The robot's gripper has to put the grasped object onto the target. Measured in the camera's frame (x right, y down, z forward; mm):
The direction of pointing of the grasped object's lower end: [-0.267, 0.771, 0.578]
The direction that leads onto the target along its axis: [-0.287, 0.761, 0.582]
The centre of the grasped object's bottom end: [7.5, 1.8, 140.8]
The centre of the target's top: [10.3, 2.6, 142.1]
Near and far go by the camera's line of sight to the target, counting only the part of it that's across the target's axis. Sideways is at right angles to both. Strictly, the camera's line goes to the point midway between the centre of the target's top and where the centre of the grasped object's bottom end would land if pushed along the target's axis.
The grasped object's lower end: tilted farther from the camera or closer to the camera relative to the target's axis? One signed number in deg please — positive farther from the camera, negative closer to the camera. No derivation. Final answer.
-0.1
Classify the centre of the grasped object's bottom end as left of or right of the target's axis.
left
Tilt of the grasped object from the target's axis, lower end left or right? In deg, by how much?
1.3° right
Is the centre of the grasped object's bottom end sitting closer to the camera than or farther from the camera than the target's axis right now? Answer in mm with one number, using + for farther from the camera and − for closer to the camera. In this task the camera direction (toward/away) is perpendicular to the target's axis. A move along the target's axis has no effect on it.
-1.5
